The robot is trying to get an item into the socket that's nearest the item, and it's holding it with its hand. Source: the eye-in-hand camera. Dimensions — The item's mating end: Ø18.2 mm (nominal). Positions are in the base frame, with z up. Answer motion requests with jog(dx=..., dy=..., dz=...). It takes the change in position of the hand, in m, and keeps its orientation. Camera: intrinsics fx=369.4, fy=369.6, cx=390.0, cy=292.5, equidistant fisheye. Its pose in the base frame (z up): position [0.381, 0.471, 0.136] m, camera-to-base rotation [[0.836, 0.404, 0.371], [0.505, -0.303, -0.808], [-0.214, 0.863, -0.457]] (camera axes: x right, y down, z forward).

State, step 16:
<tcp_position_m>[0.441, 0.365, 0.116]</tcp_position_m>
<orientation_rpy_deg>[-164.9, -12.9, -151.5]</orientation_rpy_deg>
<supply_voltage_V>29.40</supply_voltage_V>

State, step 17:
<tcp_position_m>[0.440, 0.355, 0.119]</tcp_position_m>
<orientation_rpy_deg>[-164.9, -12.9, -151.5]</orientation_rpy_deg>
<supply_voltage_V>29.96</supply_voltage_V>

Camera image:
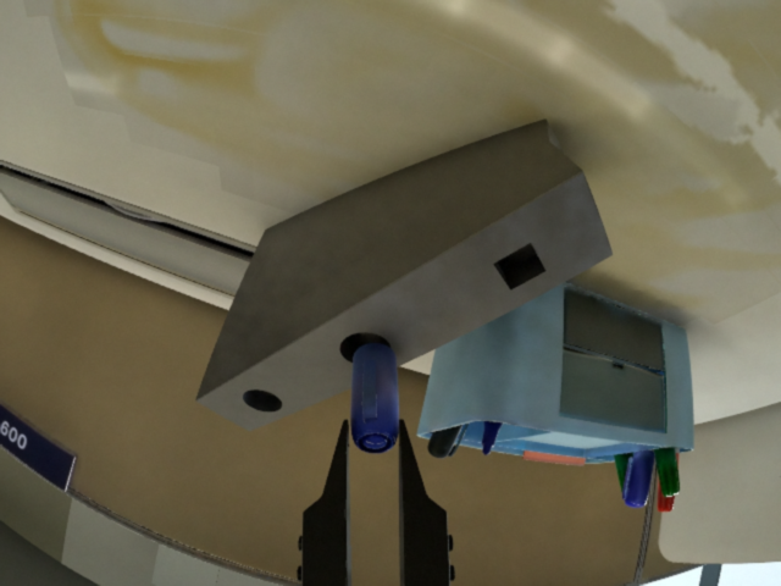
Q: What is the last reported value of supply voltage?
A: 29.96 V
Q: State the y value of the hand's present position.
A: 0.355 m
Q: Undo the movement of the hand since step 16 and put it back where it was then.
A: jog(dx=0.001, dy=0.010, dz=-0.003)
